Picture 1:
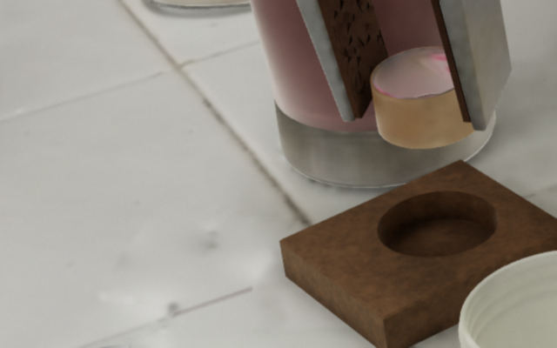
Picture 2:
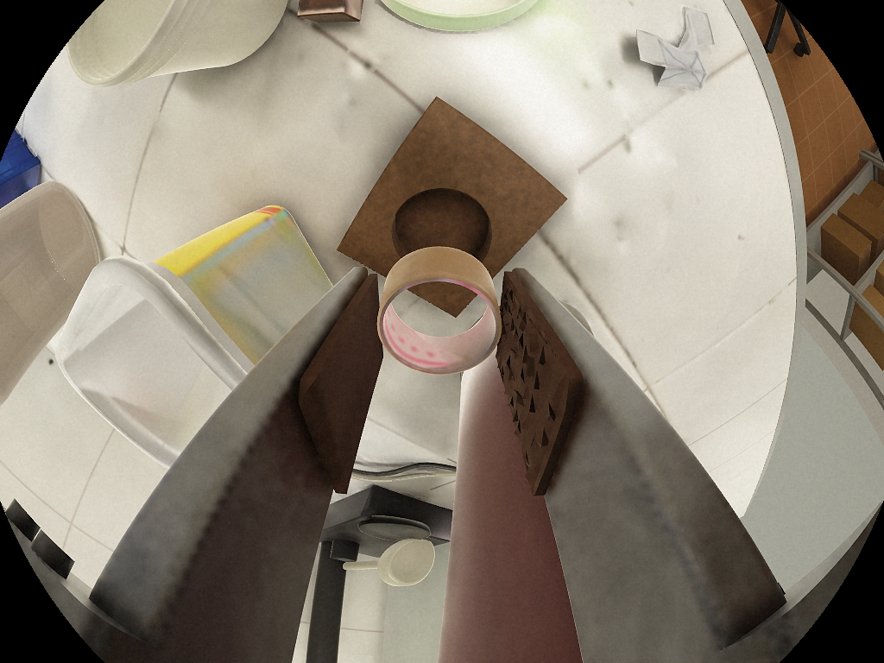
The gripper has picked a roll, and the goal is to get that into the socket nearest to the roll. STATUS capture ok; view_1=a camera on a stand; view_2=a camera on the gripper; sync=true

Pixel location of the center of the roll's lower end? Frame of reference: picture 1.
(431, 119)

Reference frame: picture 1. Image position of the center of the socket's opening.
(438, 223)

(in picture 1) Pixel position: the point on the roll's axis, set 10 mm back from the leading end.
(426, 90)

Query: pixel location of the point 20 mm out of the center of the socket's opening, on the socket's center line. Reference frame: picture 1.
(431, 165)

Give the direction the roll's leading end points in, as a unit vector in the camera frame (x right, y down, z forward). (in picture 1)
[0.18, 0.83, 0.53]

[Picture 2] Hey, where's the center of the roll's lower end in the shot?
(438, 298)

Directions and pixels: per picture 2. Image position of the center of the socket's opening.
(441, 236)

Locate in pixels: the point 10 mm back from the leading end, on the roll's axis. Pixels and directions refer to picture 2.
(438, 317)

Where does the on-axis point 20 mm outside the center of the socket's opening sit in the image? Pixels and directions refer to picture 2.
(440, 262)

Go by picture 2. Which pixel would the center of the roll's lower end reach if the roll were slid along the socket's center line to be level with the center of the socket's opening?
(440, 247)

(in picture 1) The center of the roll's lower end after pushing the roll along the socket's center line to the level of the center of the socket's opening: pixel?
(444, 215)

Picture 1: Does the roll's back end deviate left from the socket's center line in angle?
yes

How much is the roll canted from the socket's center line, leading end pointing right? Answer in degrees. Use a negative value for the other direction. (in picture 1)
2

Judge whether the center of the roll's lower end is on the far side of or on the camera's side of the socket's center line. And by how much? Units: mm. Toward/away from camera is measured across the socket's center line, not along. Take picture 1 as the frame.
4 mm to the far side

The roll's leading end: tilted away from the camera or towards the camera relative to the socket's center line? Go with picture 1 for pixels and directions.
away

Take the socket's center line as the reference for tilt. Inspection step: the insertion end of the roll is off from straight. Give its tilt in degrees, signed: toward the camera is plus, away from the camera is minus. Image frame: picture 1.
-3°

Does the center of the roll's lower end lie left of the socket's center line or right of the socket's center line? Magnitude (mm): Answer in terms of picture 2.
0 mm

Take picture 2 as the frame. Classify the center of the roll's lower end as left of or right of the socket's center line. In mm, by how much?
0 mm

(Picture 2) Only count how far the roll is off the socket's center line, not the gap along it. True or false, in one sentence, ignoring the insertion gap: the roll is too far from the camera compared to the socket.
True, it is too far from the camera.

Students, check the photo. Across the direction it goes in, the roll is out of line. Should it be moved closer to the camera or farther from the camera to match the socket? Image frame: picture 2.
Closer

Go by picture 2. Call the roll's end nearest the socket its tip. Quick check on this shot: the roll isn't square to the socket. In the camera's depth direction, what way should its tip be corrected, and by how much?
Toward the camera, 4°

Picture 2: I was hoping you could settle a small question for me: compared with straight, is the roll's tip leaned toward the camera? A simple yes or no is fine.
No
